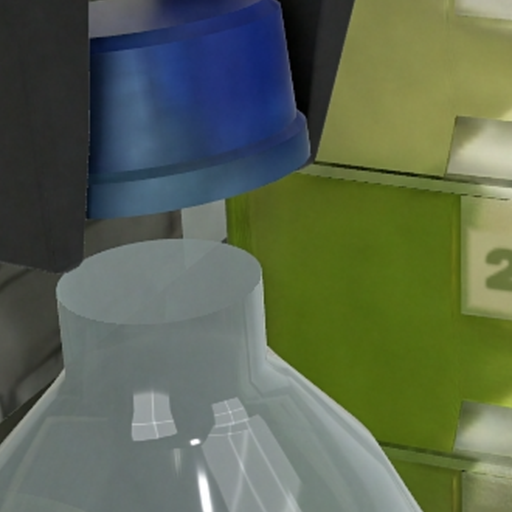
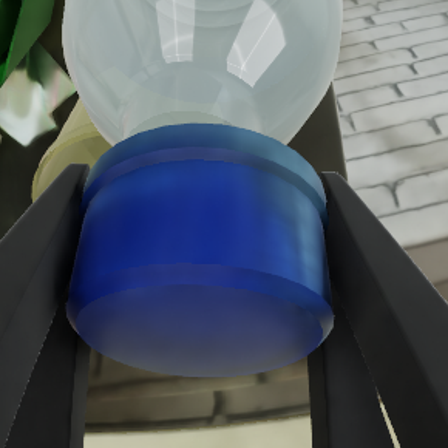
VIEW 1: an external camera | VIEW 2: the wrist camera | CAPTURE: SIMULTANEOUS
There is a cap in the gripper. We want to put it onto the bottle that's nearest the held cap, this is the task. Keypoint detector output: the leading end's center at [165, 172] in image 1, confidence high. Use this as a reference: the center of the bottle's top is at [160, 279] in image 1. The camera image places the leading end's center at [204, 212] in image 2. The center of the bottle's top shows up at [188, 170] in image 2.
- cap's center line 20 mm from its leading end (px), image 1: [138, 11]
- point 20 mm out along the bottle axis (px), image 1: [147, 133]
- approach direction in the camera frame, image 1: [0.00, 0.95, 0.32]
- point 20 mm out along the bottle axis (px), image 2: [181, 255]
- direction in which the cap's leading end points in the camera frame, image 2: [-0.01, -0.75, 0.66]
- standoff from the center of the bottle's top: 17 mm
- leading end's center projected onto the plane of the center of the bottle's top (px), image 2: [207, 141]
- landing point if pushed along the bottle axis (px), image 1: [176, 301]

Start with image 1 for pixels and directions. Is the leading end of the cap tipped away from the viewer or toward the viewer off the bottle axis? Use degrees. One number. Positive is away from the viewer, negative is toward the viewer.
-6

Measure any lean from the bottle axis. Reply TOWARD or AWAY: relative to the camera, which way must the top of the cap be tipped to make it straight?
TOWARD

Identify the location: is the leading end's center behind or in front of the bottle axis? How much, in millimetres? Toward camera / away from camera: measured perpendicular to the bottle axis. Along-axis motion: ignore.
in front, 7 mm

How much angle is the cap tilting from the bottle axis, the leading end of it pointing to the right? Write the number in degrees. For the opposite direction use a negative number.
5

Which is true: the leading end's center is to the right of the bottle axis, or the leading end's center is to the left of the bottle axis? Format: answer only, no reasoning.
right
